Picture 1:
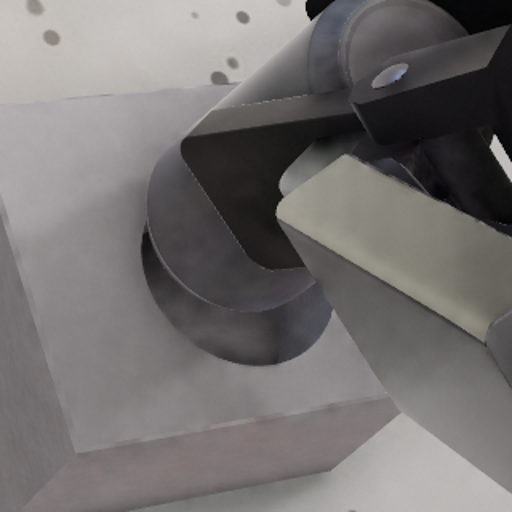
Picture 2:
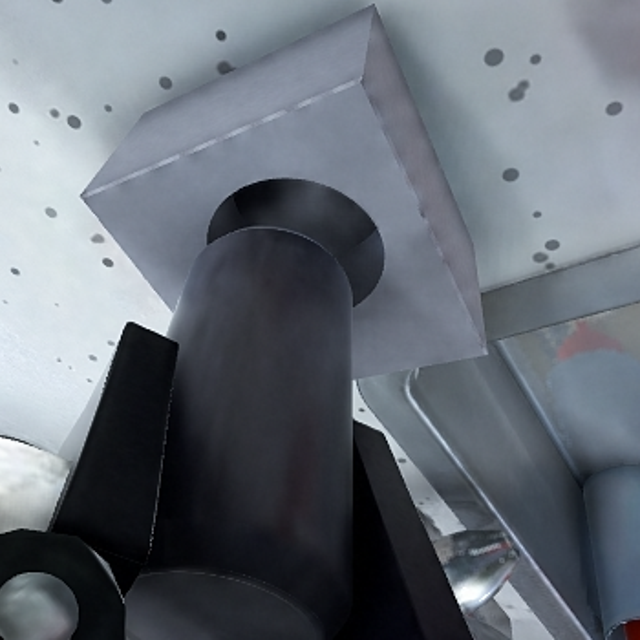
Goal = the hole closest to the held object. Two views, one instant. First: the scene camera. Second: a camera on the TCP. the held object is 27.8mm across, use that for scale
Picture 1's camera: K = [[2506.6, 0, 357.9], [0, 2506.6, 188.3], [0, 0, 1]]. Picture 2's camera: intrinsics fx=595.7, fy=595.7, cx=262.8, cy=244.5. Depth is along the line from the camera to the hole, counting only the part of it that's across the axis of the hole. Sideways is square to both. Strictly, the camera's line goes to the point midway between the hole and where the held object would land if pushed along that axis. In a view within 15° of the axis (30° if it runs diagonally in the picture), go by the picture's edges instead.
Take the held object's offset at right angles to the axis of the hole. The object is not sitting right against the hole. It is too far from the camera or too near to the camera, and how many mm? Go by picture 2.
Too far from the camera, by 5.1 mm.
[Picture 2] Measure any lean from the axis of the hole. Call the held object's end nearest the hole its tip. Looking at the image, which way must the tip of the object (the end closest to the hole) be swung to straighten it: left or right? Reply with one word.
right
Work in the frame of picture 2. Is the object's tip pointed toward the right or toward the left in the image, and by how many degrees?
Toward the left, 3°
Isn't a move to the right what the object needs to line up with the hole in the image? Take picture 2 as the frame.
Yes
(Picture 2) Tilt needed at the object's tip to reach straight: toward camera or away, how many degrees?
Toward, 4°
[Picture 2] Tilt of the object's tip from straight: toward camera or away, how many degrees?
Away, 4°
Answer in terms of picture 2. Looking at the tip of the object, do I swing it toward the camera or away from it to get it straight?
Toward
